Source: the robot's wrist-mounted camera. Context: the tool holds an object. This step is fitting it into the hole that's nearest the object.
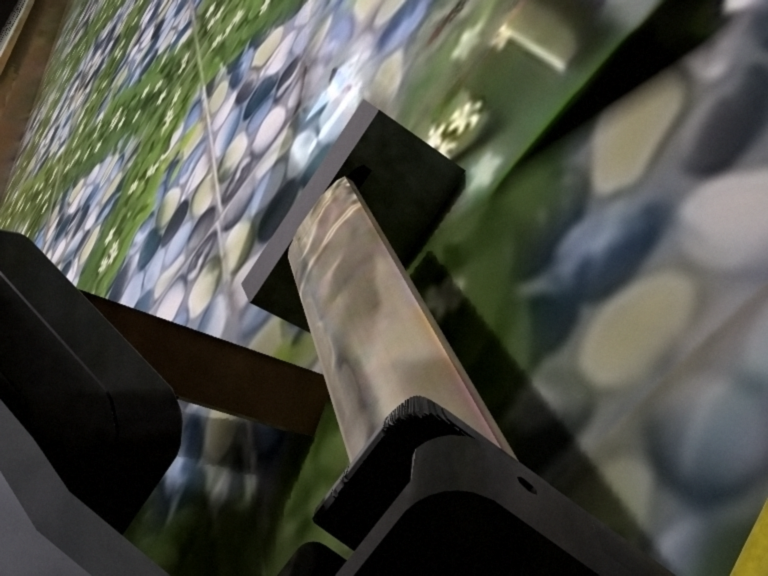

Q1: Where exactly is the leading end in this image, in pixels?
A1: (316, 217)

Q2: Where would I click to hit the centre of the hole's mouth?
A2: (335, 207)

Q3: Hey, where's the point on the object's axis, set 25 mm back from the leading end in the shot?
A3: (324, 236)

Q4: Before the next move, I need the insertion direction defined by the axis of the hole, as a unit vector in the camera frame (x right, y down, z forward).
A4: [-0.33, -0.41, 0.85]

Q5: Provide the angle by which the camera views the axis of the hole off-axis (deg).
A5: 25.0

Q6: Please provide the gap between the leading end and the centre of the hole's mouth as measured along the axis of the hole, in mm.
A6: 4.1

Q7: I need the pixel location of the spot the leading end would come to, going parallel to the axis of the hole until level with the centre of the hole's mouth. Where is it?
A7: (314, 214)

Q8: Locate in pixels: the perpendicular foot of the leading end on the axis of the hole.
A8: (337, 210)

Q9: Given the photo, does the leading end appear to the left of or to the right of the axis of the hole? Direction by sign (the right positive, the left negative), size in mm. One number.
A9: -10.1

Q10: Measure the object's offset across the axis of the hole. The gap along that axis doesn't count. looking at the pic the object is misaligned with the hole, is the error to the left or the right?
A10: to the left

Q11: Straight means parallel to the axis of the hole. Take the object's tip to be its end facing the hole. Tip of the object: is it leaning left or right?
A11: Right.

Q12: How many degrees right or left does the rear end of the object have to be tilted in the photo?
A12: 6.9° right.

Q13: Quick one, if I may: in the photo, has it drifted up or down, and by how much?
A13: Down, 2.2 mm

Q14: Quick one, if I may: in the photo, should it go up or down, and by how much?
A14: Up, 2.2 mm

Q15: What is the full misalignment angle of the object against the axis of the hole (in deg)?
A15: 6.9
